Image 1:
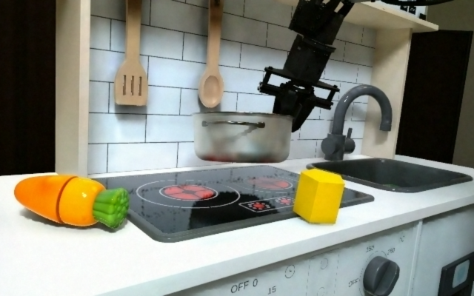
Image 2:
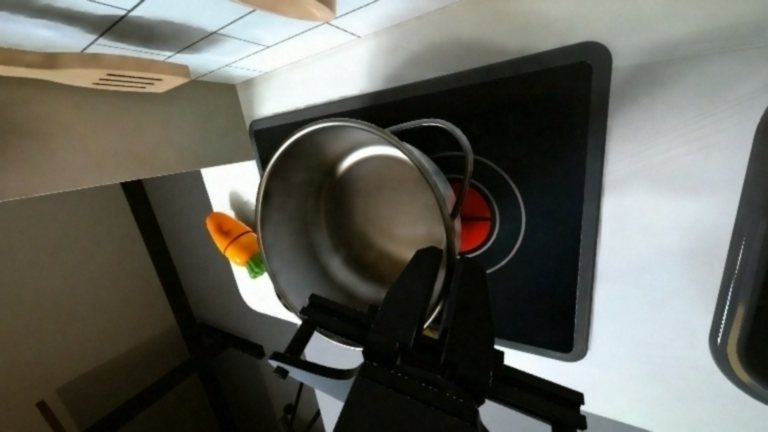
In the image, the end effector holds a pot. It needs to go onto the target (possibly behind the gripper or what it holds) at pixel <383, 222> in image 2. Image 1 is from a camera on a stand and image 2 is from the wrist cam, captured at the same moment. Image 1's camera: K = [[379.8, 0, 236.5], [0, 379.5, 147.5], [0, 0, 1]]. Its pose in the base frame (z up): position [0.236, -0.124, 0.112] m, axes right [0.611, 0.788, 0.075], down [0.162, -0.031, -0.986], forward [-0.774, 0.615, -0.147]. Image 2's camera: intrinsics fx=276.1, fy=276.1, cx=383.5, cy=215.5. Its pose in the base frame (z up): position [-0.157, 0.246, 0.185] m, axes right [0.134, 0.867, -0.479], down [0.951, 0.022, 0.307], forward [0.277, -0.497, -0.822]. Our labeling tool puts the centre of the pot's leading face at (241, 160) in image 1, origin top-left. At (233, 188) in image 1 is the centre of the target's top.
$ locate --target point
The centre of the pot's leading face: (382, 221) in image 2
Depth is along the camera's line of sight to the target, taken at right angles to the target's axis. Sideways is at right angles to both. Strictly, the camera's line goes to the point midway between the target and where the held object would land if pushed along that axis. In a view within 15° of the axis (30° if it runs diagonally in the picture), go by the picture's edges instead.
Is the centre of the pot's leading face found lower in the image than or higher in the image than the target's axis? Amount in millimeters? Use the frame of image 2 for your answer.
higher, 0.7 mm
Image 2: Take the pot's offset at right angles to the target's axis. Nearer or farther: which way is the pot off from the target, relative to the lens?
Nearer
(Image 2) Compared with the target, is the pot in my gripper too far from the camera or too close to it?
It's too close to the camera.
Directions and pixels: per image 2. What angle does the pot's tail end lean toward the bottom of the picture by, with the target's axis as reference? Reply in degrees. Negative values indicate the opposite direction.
-5.0
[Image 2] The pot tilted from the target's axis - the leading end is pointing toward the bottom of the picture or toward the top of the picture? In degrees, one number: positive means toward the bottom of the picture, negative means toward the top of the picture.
5.0
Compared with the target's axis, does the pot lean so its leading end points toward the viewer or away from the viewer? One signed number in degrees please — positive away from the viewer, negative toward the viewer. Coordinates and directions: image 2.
6.3
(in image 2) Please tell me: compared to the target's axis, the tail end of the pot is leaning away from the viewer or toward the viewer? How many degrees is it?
toward, 6.3 degrees
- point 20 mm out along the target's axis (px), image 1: (235, 170)
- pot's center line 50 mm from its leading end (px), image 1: (242, 118)
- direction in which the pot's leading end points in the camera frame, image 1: [-0.03, 1.00, 0.01]
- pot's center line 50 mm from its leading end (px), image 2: (338, 240)
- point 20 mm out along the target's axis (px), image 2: (370, 231)
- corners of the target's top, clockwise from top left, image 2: (251, 130), (594, 58), (573, 355), (293, 292)
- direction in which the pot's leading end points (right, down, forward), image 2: [0.45, -0.18, 0.88]
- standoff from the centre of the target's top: 28.3 mm
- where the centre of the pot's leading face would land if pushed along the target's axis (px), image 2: (400, 209)
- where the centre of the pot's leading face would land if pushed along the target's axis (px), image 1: (239, 184)
